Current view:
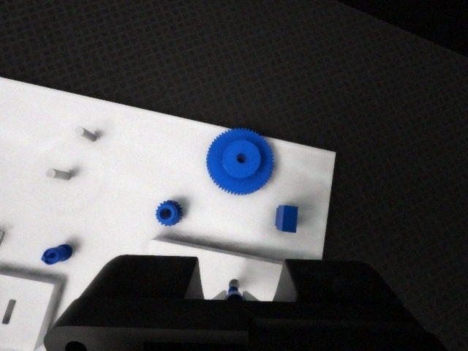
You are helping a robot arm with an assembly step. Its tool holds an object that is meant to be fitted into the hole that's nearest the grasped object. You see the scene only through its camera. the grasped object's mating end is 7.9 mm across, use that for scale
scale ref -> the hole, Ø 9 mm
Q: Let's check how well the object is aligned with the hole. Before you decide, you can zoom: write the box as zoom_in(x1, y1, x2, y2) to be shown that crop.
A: zoom_in(180, 250, 280, 350)
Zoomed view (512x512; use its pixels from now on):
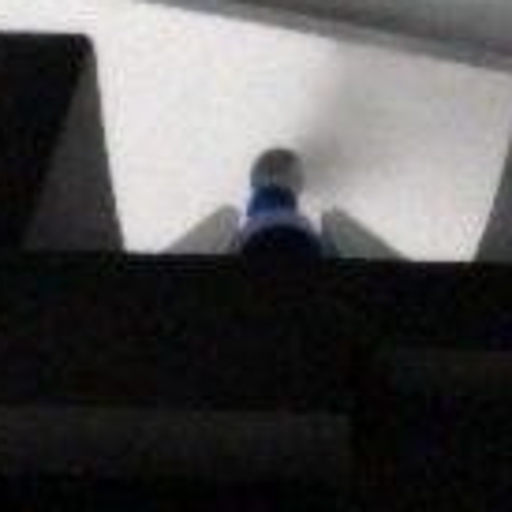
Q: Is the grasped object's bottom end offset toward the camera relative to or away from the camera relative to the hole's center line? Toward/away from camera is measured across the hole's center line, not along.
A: away
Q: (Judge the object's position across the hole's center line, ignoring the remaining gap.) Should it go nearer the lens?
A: Yes
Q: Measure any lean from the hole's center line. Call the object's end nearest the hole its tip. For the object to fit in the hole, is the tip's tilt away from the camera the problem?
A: Yes
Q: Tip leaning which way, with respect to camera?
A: Away from the camera.
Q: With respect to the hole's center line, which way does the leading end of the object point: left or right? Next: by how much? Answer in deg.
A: 0°
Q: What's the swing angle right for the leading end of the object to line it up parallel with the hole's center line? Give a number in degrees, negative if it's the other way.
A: 0
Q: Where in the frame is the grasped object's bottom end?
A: [271, 212]
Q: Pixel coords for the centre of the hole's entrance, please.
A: [278, 177]
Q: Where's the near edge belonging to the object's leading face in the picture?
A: [266, 184]
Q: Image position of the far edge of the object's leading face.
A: [277, 240]
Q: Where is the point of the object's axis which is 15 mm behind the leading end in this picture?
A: [276, 244]
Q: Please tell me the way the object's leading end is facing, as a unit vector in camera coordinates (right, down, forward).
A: [-0.05, 0.24, 0.97]
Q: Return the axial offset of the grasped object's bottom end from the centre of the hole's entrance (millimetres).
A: 7 mm
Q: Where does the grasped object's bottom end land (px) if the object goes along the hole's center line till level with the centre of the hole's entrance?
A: [268, 193]
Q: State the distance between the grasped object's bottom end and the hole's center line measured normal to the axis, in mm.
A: 3 mm
